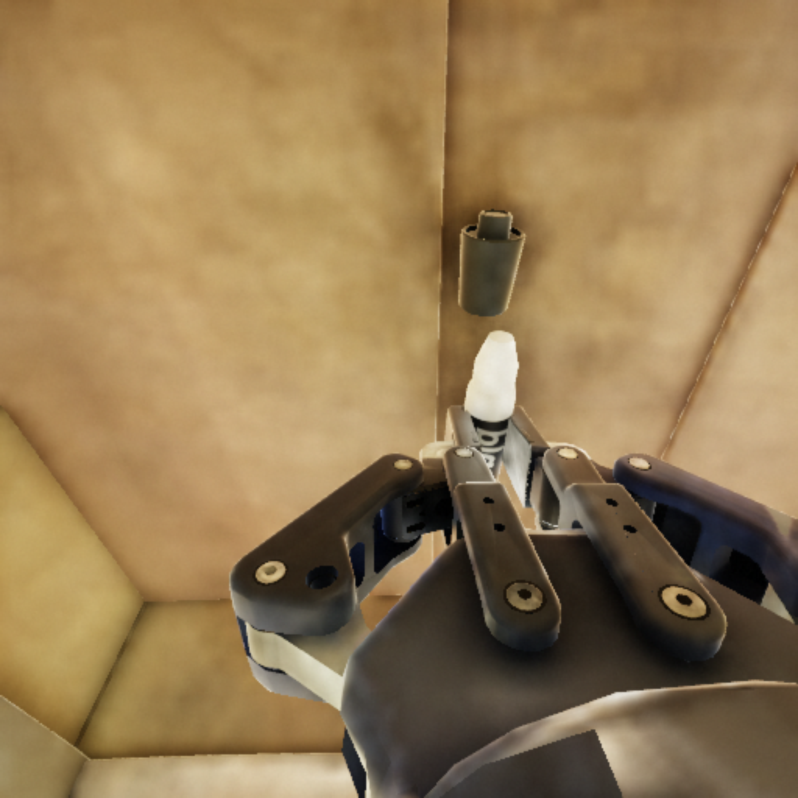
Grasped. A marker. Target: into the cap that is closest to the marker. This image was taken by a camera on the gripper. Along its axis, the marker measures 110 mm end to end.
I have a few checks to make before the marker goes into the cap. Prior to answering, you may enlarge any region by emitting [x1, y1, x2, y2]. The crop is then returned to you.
[410, 270, 590, 450]
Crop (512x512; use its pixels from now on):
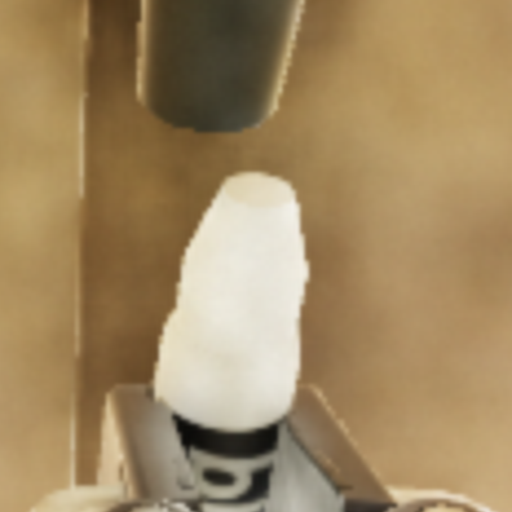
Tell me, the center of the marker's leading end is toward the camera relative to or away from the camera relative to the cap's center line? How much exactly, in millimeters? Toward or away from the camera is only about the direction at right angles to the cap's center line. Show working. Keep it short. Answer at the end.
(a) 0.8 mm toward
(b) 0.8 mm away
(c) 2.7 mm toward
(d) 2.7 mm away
Leading end at (258, 190), cap at (206, 100)
Gap along the axis ≈ 8.9 mm
Pushed straight in, it lands at (271, 118)
Its miss has a component of 10.1 px toward the camera
Scale that way ≈ 3.8 px/mm
Offset = 10.1 / 3.8 = 2.7 mm
=> c
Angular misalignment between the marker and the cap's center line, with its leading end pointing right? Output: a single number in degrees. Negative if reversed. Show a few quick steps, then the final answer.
Leading end at (258, 190)
30 mm back along its center line: (221, 396)
If it were straight, that would be at (222, 397)
The difference has a component of 0.5 px left
At about 7.94 px/mm, that's 0.5 / 7.94 = 0.1 mm
Its back end leans asin(0.1 / 30) = 0° that way
=> 0
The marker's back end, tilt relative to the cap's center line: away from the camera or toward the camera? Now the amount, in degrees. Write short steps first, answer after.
Leading end at (258, 190)
30 mm back along its center line: (221, 396)
If it were straight, that would be at (222, 397)
The difference has a component of 1.2 px away from the camera
At about 4.69 px/mm, that's 1.2 / 4.69 = 0.3 mm
Its back end leans asin(0.3 / 30) = 1° that way, so its leading end points toward the camera
=> away, 1 degree
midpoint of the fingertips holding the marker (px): (205, 446)
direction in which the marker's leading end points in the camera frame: [0.02, -0.80, -0.61]
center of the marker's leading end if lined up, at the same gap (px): (196, 171)
